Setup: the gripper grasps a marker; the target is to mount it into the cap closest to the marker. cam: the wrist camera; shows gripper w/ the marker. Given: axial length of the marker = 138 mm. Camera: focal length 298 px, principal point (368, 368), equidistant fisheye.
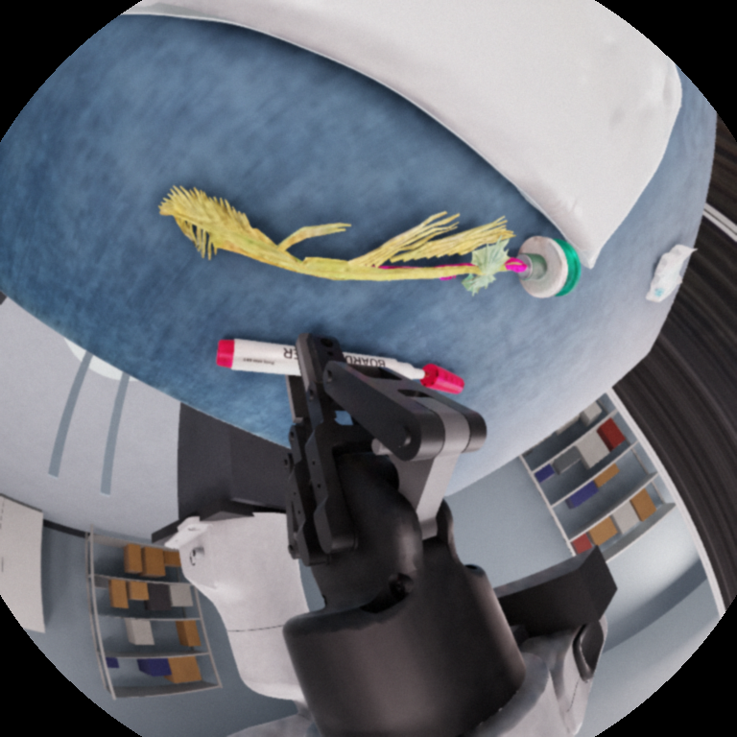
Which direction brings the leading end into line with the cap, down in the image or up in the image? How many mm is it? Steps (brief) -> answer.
Leading end at (429, 374), cap at (428, 375)
Gap along the axis ≈ 0.3 mm
Pushed straight in, it lands at (429, 375)
Its miss has a component of 0.4 px up in the image
Scale that way ≈ 1.42 px/mm
Offset = 0.4 / 1.42 = 0.3 mm
Answer: down, 0.3 mm
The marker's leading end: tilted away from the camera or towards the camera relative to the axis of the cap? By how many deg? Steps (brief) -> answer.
Leading end at (429, 374)
50 mm back along its center line: (368, 368)
If it were straight, that would be at (378, 356)
The difference has a component of 6.9 px away from the camera
At about 1.08 px/mm, that's 6.9 / 1.08 = 6.4 mm
Its tail end leans asin(6.4 / 50) = 7° that way, so its leading end points towards the camera
Answer: towards, 7°
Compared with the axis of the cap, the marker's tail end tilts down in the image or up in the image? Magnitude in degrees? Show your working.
Leading end at (429, 374)
50 mm back along its center line: (368, 368)
If it were straight, that would be at (378, 356)
The difference has a component of 14.7 px down in the image
At about 1.68 px/mm, that's 14.7 / 1.68 = 8.8 mm
Its tail end leans asin(8.8 / 50) = 10° that way, so its leading end points up in the image
Answer: down, 10°
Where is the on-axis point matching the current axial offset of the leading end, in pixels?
(428, 375)
